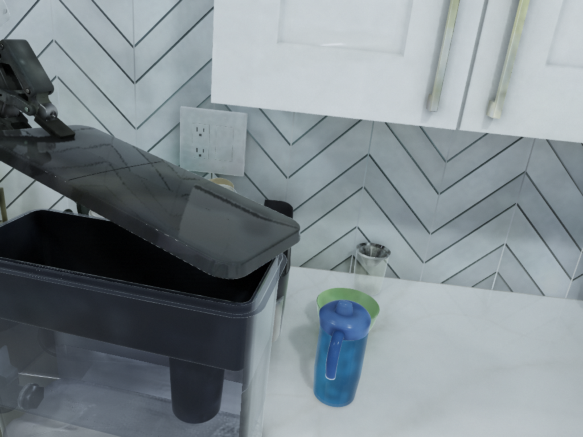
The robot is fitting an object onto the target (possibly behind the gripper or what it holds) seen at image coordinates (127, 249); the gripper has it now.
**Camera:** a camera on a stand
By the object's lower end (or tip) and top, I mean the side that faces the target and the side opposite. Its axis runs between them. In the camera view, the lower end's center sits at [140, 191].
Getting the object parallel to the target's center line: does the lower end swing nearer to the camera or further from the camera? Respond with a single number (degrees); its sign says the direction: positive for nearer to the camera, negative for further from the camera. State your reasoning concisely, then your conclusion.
If it were straight, the object would be seen about 71° from end-on
It's seen about 67° from end-on
Its top leans 71 - 67 = 4° nearer to the camera, so its lower end points further from the camera
Answer: 4
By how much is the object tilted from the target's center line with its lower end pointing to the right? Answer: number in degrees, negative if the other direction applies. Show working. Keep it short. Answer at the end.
Lower end at [140, 191]
10 mm back along its center line: [142, 181]
If it were straight, that would be at [140, 181]
The difference has a component of 1.7 px to the right
At about 1.12 px/mm, that's 1.7 / 1.12 = 1.5 mm
Its top leans asin(1.5 / 10) = 9° that way, so its lower end points to the left
Answer: -9
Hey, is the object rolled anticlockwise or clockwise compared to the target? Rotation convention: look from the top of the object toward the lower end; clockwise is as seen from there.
Clockwise
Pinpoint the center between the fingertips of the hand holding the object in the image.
[63, 150]
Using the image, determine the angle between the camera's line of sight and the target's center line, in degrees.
64°
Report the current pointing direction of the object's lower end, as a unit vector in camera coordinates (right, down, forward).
[-0.26, 0.89, 0.38]
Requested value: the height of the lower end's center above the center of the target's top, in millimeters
60.9 mm
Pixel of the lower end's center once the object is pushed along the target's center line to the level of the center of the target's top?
[142, 249]
